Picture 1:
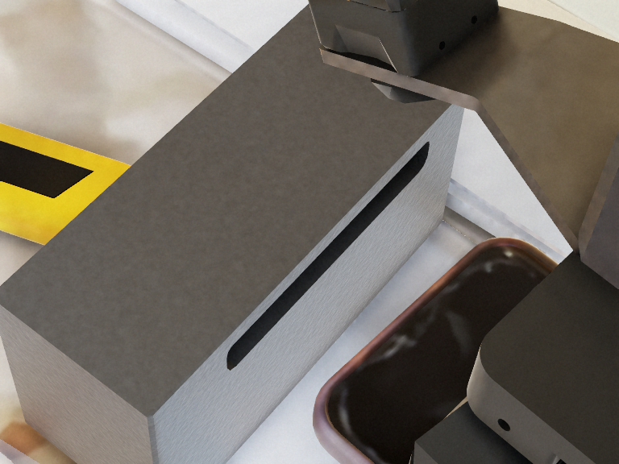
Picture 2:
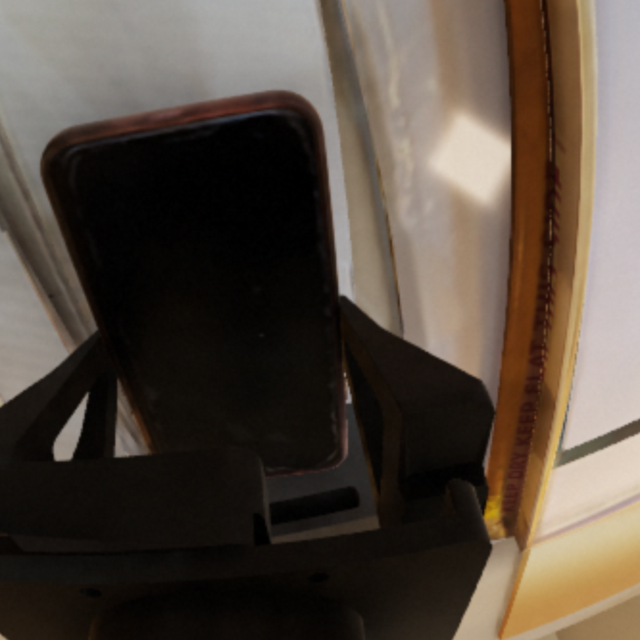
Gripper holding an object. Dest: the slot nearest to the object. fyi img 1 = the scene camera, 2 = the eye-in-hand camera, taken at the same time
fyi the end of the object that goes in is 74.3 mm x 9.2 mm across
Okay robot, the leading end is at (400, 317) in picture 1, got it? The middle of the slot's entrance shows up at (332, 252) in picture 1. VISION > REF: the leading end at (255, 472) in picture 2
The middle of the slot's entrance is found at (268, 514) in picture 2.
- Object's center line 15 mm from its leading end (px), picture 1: (449, 357)
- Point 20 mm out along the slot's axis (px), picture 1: (401, 299)
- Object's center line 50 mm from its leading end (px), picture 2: (235, 390)
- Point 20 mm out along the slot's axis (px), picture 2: (258, 490)
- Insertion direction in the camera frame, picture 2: [0.27, 0.80, 0.53]
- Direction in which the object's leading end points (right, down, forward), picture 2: [0.20, 0.82, 0.54]
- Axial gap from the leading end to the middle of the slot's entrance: 20.1 mm
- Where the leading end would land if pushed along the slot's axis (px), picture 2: (265, 497)
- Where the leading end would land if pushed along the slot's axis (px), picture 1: (332, 270)
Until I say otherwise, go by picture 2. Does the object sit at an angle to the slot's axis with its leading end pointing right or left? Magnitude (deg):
Left, 5°
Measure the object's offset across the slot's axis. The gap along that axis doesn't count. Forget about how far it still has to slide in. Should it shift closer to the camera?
Yes
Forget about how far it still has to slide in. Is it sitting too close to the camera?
No
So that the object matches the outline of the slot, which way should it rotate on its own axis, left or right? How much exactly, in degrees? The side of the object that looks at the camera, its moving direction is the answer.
Right, 3°
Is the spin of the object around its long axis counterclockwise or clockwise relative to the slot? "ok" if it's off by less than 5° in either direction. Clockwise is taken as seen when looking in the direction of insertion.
ok
